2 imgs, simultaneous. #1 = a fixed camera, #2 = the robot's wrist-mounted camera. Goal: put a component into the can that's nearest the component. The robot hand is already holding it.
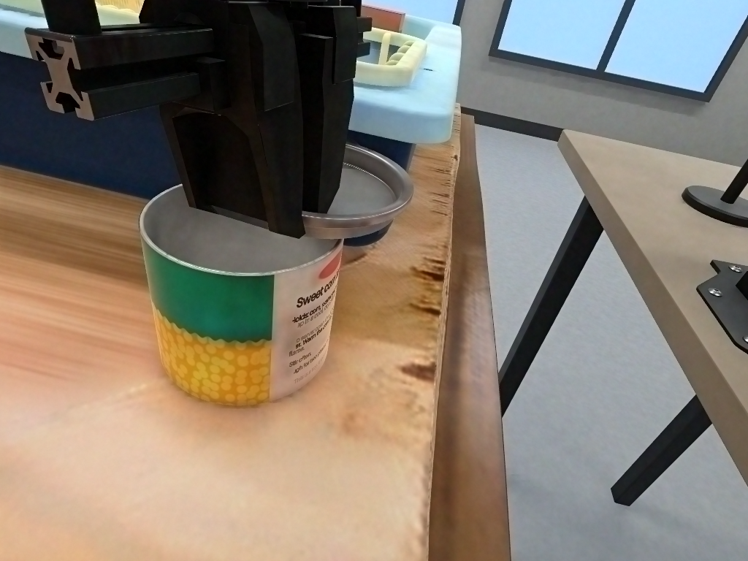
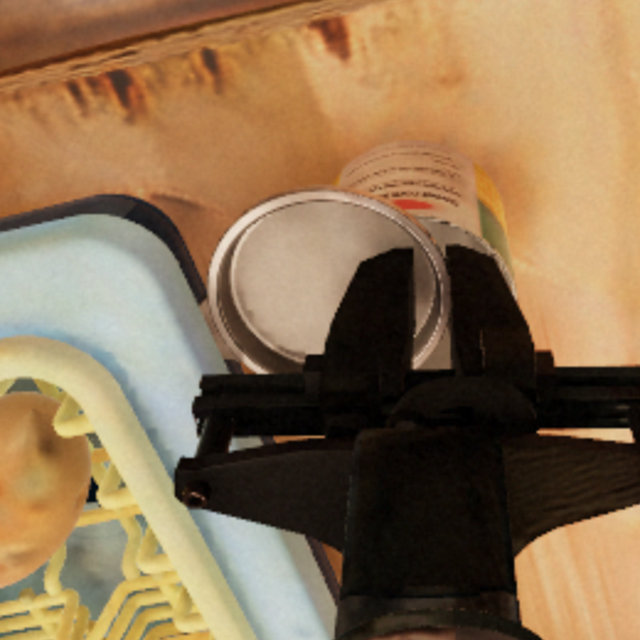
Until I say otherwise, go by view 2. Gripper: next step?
Move the component 21 mm right and 9 mm away from the camera. Then guide it straight in.
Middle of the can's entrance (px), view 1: (248, 217)
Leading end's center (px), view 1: (316, 195)
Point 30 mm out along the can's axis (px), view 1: (247, 118)
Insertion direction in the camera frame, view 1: [-0.16, 0.80, 0.58]
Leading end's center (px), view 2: (333, 282)
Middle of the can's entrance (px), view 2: (410, 311)
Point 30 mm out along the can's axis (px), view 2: (406, 379)
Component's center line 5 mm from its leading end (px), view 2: (331, 292)
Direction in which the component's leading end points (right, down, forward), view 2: [-0.02, -0.44, 0.90]
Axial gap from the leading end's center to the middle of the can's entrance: 5 mm
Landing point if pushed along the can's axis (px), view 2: (335, 273)
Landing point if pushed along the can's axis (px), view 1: (315, 207)

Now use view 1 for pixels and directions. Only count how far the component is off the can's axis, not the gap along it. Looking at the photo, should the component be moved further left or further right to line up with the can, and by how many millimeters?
Further left, 21 mm

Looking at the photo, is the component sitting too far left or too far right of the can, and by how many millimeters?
Too far right, 21 mm
